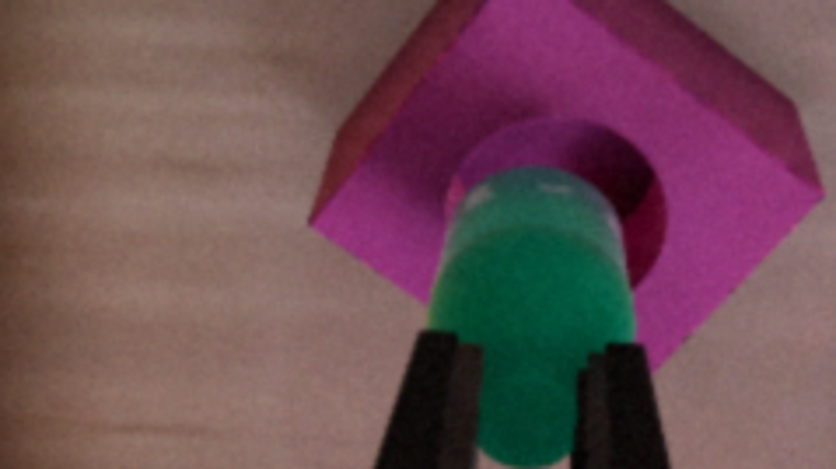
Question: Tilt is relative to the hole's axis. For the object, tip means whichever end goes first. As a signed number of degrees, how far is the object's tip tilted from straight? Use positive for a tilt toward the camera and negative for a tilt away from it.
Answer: +4°
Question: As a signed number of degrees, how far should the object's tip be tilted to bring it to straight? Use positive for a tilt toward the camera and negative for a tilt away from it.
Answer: -4°
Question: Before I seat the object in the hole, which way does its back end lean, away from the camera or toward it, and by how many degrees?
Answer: Away from the camera, by 4 degrees.
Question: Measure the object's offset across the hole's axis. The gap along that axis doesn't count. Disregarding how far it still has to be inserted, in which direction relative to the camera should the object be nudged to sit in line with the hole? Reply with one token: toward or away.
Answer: away
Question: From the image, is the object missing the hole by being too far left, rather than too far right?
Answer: Yes
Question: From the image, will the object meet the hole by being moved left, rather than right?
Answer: No
